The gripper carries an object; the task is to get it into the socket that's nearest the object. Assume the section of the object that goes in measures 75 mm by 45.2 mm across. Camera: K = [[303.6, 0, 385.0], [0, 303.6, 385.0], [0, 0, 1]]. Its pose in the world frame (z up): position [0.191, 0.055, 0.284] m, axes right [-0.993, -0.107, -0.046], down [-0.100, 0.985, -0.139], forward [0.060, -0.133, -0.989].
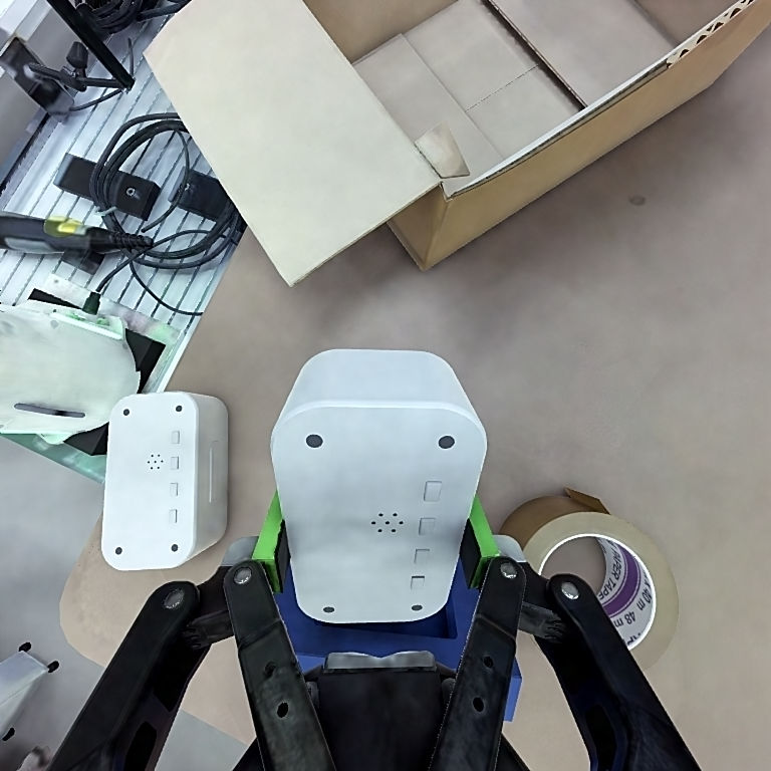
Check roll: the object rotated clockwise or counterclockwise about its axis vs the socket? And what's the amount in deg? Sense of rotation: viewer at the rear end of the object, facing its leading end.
Counterclockwise, 6.7°

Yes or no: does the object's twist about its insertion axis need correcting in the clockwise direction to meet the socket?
Yes

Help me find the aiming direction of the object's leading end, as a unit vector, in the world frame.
[-0.02, 0.81, -0.59]

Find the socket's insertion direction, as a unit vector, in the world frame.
[-0.04, 0.91, -0.41]

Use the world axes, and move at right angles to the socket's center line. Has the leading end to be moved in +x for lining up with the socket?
No

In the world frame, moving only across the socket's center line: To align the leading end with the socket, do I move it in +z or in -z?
-z

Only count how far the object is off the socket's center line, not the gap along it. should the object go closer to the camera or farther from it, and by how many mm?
farther from the camera, 8.9 mm

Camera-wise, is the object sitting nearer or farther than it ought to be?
nearer

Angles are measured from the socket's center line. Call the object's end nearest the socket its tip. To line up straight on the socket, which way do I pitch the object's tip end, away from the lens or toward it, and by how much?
Toward the lens, 12.2°

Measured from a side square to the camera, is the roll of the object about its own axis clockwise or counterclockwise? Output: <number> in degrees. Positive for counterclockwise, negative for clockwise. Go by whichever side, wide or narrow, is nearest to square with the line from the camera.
+2.6

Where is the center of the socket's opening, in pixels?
x=387, y=589

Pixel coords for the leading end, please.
x=372, y=579

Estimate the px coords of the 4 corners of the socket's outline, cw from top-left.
x=333, y=551, x=446, y=561, x=458, y=639, x=312, y=625

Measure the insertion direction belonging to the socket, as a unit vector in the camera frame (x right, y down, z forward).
[-0.04, 0.96, 0.28]

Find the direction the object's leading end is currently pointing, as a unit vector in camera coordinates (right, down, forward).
[-0.04, 0.88, 0.48]

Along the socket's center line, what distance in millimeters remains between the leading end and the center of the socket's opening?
18.2 mm

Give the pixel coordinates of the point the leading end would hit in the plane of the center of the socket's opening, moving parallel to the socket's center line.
x=371, y=602
